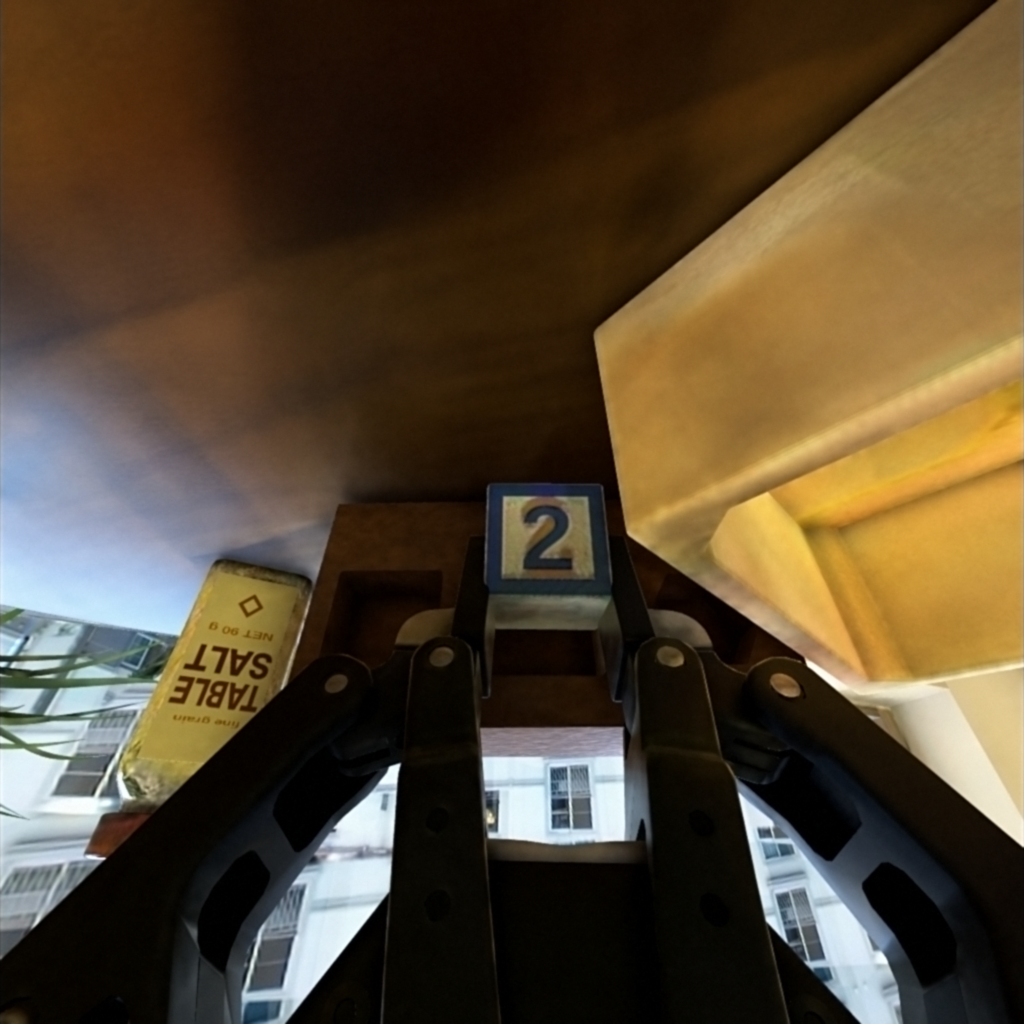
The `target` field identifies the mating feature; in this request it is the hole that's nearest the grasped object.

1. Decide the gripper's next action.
Swing the grasped object's tail end 9° away from the viewer, pivoting on its leading end. Move the grasped object 8 mm toward the viewer. Then slide it straight in.
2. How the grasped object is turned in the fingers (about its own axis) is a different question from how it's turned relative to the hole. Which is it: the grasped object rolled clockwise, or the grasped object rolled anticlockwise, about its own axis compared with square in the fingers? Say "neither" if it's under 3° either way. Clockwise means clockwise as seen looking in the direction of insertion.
neither
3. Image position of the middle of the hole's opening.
[542, 617]
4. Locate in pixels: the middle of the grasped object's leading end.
[543, 578]
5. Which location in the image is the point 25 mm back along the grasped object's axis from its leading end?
[547, 544]
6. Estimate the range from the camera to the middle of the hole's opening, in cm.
14.6 cm
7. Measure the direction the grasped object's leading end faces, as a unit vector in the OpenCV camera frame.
[0.02, 0.47, 0.88]
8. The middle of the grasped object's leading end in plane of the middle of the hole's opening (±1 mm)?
no
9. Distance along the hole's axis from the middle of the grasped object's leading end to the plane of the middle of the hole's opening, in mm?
10 mm
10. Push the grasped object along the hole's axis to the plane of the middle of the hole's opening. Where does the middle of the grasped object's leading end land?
[542, 593]
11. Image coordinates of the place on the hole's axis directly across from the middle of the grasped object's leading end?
[543, 603]
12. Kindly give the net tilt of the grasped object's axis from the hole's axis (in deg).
9°
